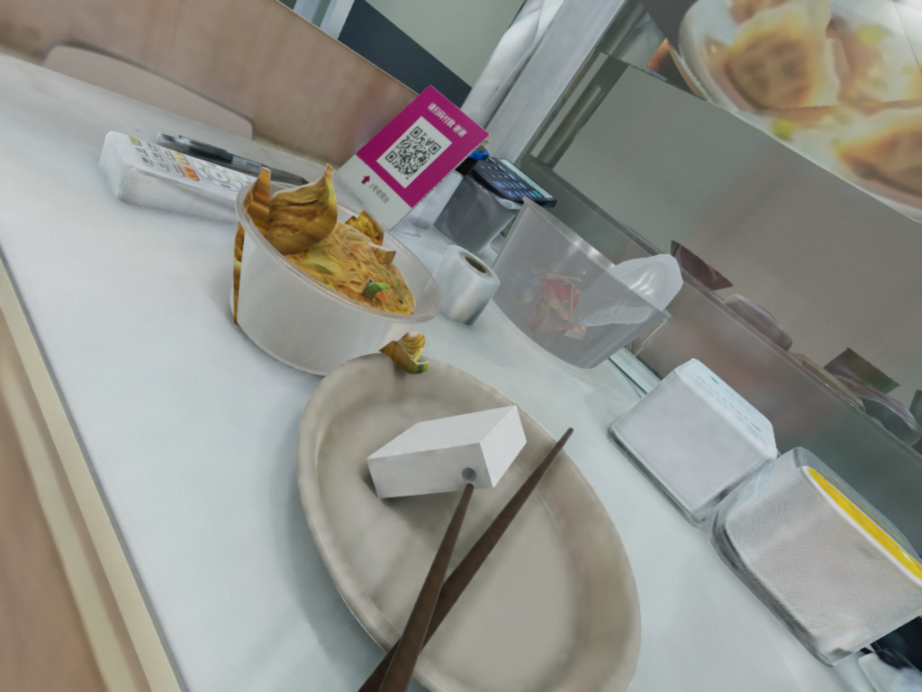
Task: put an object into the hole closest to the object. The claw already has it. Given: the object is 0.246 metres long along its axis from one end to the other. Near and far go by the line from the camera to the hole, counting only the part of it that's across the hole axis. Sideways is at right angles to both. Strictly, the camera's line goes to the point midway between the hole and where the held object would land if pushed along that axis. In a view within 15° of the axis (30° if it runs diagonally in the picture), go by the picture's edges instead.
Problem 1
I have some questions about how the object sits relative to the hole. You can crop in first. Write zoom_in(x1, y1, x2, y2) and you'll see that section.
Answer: zoom_in(410, 440, 510, 540)
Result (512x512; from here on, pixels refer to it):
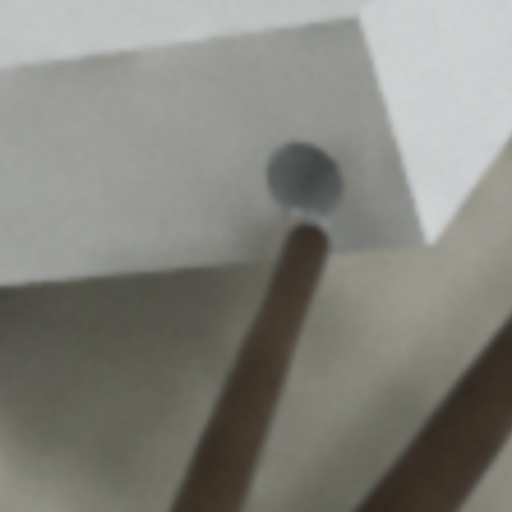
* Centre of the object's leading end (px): [311, 236]
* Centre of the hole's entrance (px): [303, 180]
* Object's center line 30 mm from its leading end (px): [230, 450]
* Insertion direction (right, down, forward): [0.41, -0.19, 0.89]
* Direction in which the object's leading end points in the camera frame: [0.21, -0.20, 0.96]
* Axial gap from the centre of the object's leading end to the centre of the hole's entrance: 1.6 mm
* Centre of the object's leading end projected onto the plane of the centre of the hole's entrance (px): [319, 227]

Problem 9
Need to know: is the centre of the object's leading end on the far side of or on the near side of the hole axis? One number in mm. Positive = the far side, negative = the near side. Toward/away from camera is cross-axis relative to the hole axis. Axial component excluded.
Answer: +2.4

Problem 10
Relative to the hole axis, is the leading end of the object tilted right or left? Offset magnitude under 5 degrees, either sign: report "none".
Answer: Left

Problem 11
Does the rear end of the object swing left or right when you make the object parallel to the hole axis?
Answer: Left

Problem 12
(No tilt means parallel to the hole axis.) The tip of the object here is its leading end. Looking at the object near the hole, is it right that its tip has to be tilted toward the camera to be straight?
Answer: Yes

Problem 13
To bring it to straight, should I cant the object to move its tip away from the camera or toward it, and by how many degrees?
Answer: Tip toward the camera, 7.2°
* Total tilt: 12.0 degrees
